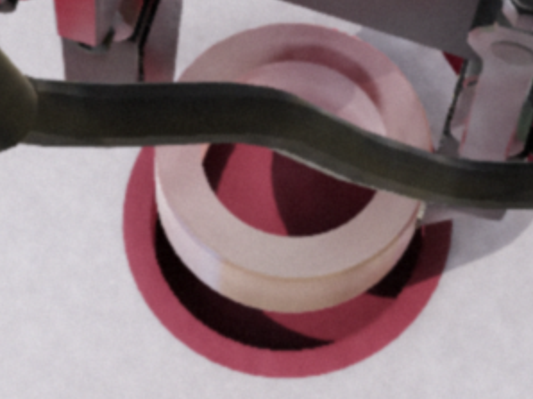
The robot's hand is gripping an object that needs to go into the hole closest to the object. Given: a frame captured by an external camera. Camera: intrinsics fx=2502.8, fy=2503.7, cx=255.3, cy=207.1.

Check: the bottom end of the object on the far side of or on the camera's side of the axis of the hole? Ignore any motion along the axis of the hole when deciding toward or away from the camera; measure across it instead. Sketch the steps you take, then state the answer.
Bottom at (288, 185), hole at (287, 217)
Gap along the axis ≈ 5.8 mm
Pushed straight in, it lands at (289, 196)
Its miss has a component of 20.7 px away from the camera
Scale that way ≈ 5.98 px/mm
Offset = 20.7 / 5.98 = 3.5 mm
So: Far side
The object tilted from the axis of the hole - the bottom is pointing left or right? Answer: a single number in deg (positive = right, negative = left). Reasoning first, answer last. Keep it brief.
Bottom at (288, 185)
10 mm back along its center line: (292, 163)
If it were straight, that would be at (287, 165)
The difference has a component of 4.7 px right
At about 6.51 px/mm, that's 4.7 / 6.51 = 0.7 mm
Its upper end leans asin(0.7 / 10) = 4° that way, so its bottom points left
So: -4
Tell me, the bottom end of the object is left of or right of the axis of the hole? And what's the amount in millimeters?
Right, 0.7 mm
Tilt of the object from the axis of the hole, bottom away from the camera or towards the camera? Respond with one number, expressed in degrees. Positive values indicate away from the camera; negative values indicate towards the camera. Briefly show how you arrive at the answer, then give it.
If it were straight, the object would be seen about 18° from end-on
It's seen about 20° from end-on
Its upper end leans 20 - 18 = 2° away from the camera, so its bottom points towards the camera
So: -2
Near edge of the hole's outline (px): (296, 350)
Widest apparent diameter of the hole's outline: 274 px
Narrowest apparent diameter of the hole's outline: 260 px
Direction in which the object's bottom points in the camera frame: [-0.04, 0.33, 0.94]
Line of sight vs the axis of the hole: 17°
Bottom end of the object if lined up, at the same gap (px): (286, 206)
